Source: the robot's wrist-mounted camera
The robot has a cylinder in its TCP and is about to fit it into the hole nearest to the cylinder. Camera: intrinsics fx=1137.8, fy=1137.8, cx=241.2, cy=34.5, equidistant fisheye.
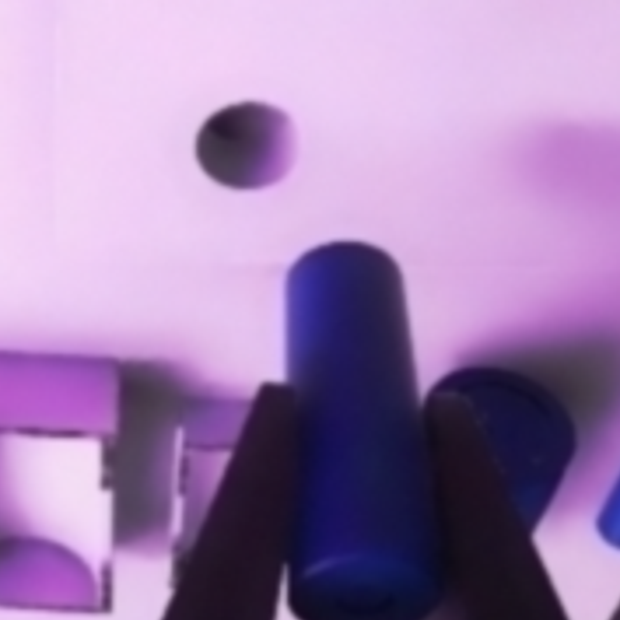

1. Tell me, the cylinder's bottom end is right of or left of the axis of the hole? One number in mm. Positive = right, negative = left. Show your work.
Leading end at (344, 285), hole at (249, 147)
Gap along the axis ≈ 37.4 mm
Pushed straight in, it lands at (314, 124)
Its miss has a component of 67.8 px right
Scale that way ≈ 6.37 px/mm
Offset = 67.8 / 6.37 = 10.6 mm
Answer: 10.6
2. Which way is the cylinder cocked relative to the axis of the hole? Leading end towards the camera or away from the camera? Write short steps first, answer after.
If it were straight, the cylinder would be seen about 43° from end-on
It's seen about 41° from end-on
Its tail end leans 43 - 41 = 2° towards the camera, so its leading end points away from the camera
Answer: Away
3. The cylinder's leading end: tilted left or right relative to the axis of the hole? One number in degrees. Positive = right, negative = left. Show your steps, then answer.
Leading end at (344, 285)
30 mm back along its center line: (356, 459)
If it were straight, that would be at (375, 464)
The difference has a component of 18.4 px left
At about 9.09 px/mm, that's 18.4 / 9.09 = 2.0 mm
Its tail end leans asin(2.0 / 30) = 4° that way, so its leading end points right
Answer: 4
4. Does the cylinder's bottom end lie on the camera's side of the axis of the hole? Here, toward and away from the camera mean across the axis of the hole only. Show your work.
Leading end at (344, 285), hole at (249, 147)
Gap along the axis ≈ 37.4 mm
Pushed straight in, it lands at (314, 124)
Its miss has a component of 13.7 px towards the camera
Scale that way ≈ 5.2 px/mm
Offset = 13.7 / 5.2 = 2.6 mm
Answer: Yes
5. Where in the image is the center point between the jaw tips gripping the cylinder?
(346, 404)
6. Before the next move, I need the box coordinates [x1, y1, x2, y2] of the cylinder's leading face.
[284, 238, 403, 329]
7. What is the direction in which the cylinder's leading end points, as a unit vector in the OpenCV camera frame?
[0.02, -0.47, 0.88]
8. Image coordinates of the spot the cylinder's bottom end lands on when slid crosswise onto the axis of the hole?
(265, 310)
